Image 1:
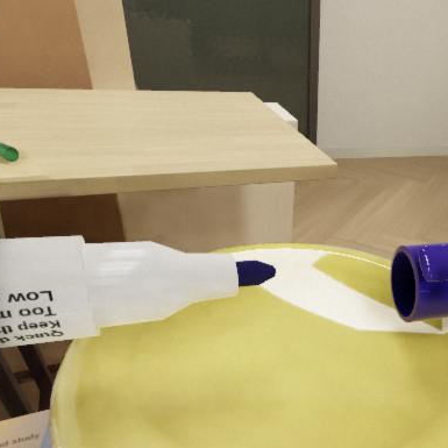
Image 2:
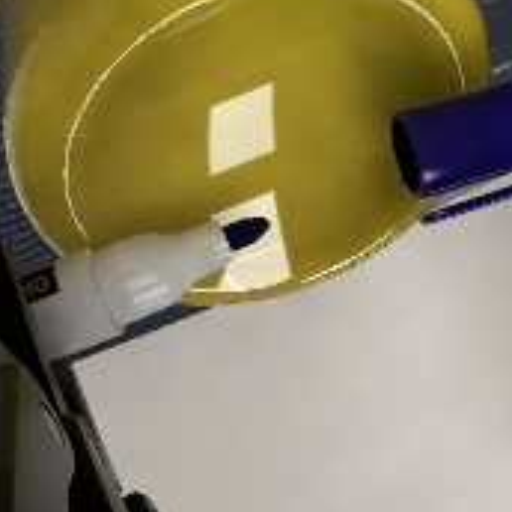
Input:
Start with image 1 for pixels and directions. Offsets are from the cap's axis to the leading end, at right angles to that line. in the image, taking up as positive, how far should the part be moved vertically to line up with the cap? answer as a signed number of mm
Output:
-4.6 mm

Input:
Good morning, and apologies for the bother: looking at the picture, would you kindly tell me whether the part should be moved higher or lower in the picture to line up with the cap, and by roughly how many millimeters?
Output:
Lower, by 4.6 mm

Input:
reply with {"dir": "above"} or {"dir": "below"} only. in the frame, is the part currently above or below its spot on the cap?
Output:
{"dir": "above"}

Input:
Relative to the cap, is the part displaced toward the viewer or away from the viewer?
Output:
Toward the viewer

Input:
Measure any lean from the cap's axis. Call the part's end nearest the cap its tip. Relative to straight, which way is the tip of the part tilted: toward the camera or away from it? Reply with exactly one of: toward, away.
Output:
away

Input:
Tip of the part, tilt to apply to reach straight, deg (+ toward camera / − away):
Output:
9.5°

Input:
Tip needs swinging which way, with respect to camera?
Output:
Toward the camera.
